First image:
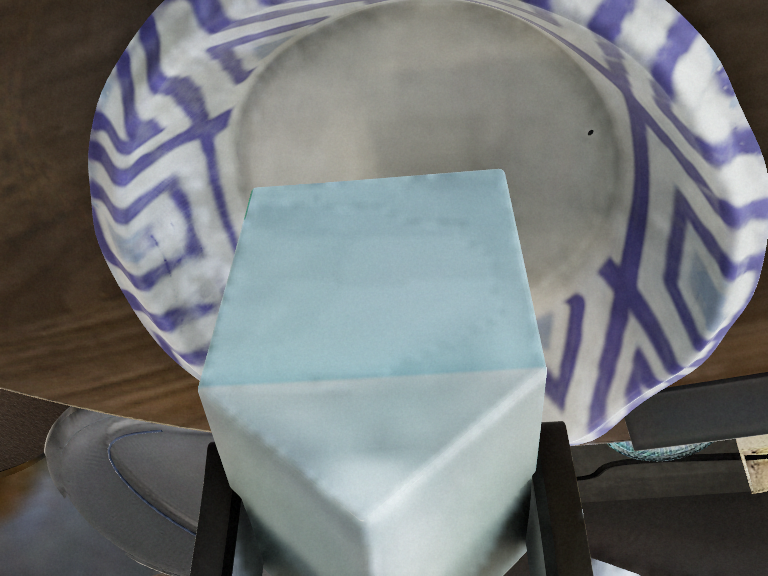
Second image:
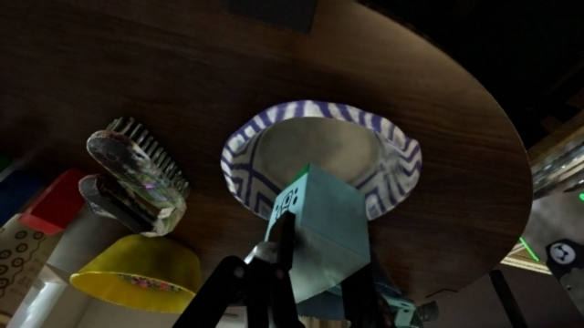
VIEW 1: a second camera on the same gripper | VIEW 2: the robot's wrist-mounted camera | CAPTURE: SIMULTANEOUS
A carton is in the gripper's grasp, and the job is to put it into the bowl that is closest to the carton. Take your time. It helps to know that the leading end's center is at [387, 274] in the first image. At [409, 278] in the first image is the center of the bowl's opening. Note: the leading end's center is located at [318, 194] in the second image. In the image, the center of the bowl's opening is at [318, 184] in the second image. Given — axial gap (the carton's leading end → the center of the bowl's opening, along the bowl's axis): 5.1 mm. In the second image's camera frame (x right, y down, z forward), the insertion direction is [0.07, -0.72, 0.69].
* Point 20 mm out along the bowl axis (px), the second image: [318, 205]
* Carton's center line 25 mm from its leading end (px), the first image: [386, 356]
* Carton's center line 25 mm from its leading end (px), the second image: [315, 221]
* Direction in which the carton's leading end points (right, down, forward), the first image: [0.01, -0.65, 0.76]
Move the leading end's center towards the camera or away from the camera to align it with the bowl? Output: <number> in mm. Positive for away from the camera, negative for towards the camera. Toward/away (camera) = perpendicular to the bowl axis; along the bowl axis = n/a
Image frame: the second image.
-6.7
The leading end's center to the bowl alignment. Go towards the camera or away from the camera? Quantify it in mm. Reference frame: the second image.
6.7 mm towards
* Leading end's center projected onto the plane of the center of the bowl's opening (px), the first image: [390, 259]
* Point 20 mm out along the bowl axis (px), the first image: [400, 340]
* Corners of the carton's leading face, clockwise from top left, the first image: [252, 182], [504, 166], [500, 350], [293, 360]
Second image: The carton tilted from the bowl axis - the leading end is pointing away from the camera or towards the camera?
Away
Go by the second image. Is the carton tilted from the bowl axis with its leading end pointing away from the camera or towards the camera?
Away
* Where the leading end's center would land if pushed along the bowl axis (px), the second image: [318, 189]
